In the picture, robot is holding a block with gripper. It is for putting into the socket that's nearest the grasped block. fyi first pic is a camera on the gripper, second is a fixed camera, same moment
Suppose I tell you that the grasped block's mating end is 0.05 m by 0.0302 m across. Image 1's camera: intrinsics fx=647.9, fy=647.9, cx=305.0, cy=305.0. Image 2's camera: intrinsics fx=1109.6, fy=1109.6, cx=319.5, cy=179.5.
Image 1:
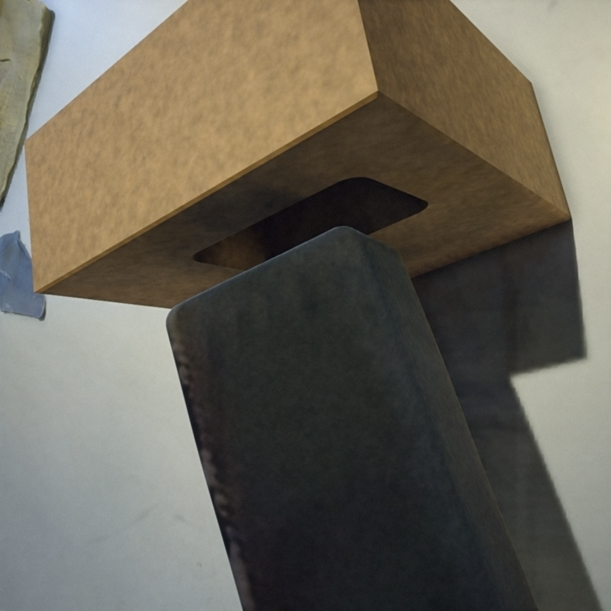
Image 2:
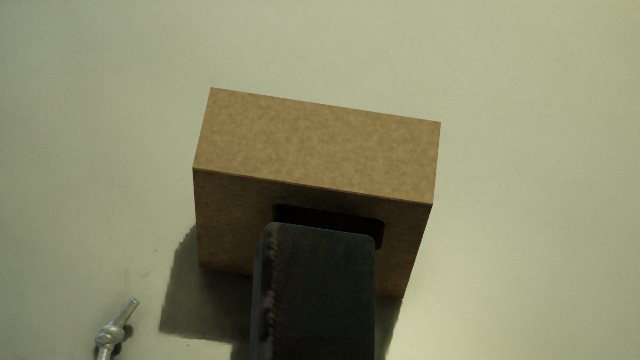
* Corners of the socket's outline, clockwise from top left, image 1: (184, 259), (358, 170), (435, 205), (272, 276)

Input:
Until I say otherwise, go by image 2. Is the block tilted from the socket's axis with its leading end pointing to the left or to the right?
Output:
Left

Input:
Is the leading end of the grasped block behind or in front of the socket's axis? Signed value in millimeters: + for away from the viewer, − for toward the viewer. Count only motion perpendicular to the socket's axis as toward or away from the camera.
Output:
-7.2

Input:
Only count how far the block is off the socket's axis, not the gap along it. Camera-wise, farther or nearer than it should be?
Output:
Nearer
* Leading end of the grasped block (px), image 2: (314, 237)

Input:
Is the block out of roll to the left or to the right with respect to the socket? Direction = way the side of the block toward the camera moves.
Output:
Right

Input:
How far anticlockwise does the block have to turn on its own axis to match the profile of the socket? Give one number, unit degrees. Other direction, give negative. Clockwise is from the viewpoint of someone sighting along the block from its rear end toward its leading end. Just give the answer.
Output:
11
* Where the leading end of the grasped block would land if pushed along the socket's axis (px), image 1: (271, 234)
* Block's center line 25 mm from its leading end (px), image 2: (312, 291)
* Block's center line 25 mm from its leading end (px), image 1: (312, 380)

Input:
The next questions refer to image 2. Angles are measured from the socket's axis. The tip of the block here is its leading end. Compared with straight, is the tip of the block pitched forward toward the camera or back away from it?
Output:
The tip is pitched forward toward the camera.

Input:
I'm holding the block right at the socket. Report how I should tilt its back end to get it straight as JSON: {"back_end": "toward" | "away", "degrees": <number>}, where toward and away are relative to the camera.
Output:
{"back_end": "toward", "degrees": 4}
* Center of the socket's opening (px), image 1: (307, 232)
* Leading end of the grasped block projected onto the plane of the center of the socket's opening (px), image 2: (317, 218)
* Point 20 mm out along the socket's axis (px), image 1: (322, 314)
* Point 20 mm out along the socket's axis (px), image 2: (321, 267)
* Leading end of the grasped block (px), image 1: (278, 275)
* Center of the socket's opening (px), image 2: (327, 227)
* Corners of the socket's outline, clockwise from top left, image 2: (272, 202), (387, 219), (379, 252), (270, 235)
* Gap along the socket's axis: 9.8 mm
